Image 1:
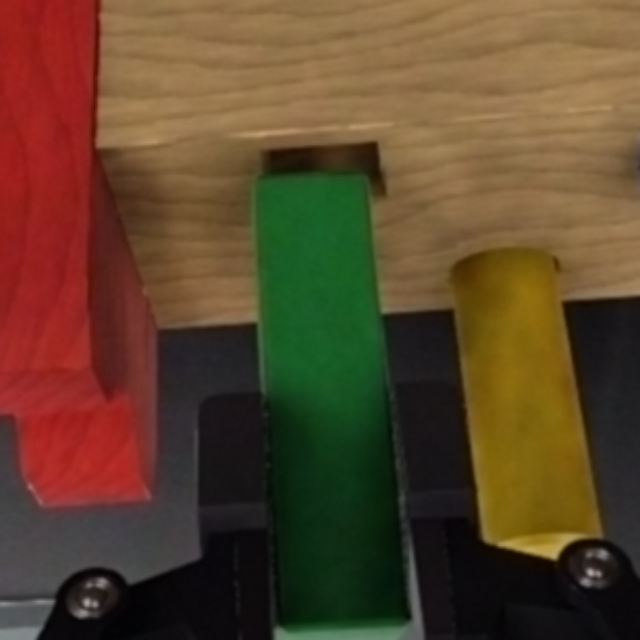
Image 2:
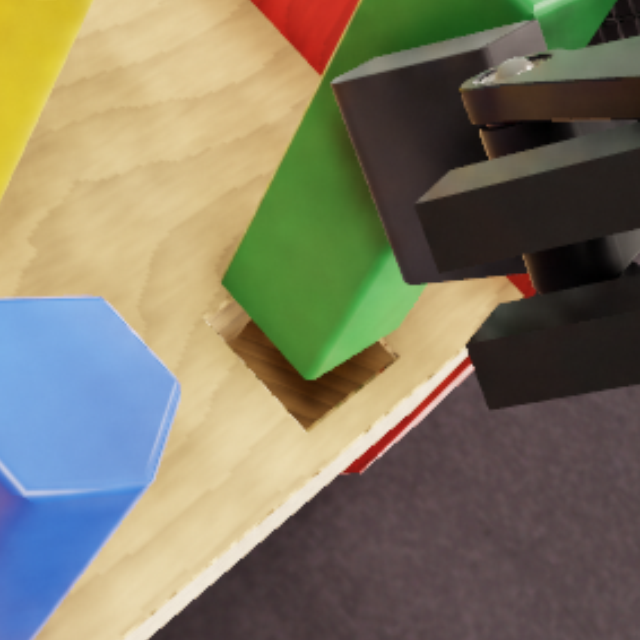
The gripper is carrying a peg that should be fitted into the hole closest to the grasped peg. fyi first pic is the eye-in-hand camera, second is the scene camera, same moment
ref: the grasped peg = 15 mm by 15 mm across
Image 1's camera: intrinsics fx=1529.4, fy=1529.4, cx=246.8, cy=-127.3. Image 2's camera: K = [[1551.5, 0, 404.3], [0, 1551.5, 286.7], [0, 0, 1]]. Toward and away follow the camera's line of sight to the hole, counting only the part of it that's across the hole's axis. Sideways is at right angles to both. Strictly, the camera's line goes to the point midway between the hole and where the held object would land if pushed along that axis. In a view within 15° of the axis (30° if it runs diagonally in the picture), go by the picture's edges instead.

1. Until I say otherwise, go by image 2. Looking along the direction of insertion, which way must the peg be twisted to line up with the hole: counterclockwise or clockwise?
counterclockwise
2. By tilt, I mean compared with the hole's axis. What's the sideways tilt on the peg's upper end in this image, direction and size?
Left, 6°
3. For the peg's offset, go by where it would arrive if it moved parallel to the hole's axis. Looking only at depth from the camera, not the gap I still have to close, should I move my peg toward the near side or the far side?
Toward the near side.
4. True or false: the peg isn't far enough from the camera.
False
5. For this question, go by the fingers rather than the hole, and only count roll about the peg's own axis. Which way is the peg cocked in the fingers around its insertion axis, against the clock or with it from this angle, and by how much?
With the clock, 3°
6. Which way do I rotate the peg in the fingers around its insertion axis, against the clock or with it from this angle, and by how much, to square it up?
Against the clock, 3°
